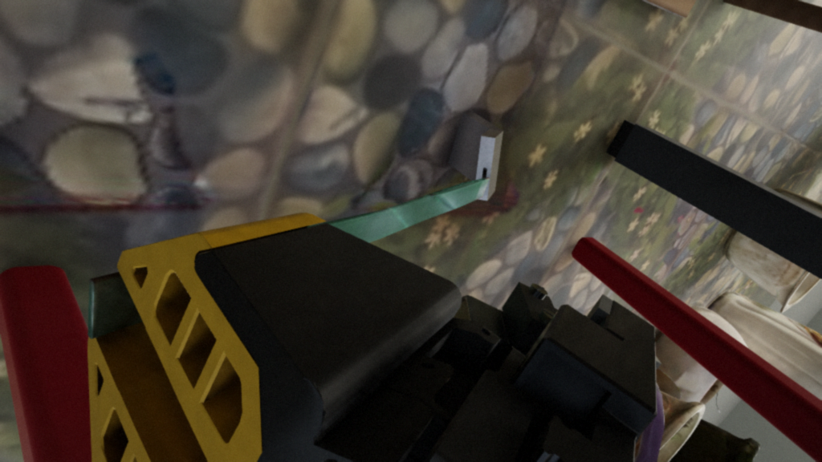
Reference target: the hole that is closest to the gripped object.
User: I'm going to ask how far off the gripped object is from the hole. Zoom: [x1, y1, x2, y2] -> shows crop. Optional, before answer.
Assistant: [440, 130, 540, 230]
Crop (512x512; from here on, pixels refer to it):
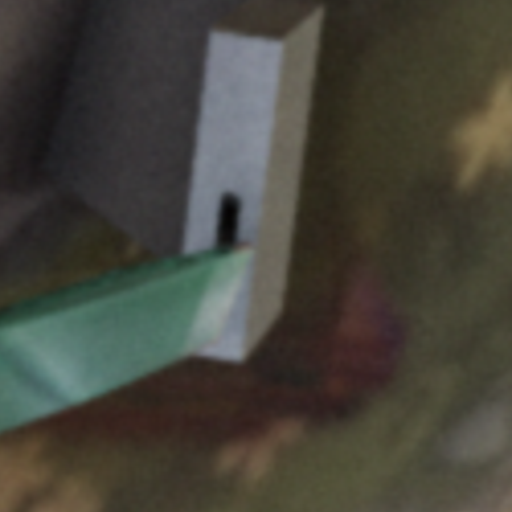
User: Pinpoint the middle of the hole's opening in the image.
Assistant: (222, 261)
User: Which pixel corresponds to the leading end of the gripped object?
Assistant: (231, 293)
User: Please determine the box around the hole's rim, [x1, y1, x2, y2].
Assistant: [208, 202, 237, 318]
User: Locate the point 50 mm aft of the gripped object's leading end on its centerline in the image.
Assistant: (116, 329)
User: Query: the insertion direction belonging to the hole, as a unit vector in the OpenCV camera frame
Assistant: [0.32, -0.30, 0.90]
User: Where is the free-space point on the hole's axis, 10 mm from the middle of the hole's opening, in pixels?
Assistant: (207, 277)
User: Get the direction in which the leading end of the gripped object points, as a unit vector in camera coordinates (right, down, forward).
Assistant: [0.40, -0.16, 0.90]
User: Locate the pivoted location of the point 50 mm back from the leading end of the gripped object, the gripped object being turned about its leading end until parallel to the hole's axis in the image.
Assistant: (146, 390)
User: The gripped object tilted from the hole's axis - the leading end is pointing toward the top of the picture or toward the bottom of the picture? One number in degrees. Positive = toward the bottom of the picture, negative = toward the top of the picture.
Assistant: 8
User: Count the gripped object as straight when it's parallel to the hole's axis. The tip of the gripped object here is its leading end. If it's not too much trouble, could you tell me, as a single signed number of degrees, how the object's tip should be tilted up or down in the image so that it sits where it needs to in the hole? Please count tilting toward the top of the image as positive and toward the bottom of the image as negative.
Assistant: +8°
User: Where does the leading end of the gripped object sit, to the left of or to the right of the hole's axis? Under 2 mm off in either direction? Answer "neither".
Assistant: neither
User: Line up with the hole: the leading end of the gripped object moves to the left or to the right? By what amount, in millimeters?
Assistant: left, 2 mm
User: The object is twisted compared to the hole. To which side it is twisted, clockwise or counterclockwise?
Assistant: Clockwise
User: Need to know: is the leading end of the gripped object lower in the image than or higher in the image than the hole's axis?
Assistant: lower
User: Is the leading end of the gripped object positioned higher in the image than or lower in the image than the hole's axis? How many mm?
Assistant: lower, 4 mm
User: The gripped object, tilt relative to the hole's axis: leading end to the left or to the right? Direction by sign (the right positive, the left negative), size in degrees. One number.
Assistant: 5
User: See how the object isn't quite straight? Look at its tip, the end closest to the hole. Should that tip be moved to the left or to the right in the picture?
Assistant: Left
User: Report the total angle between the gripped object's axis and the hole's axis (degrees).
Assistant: 9 degrees
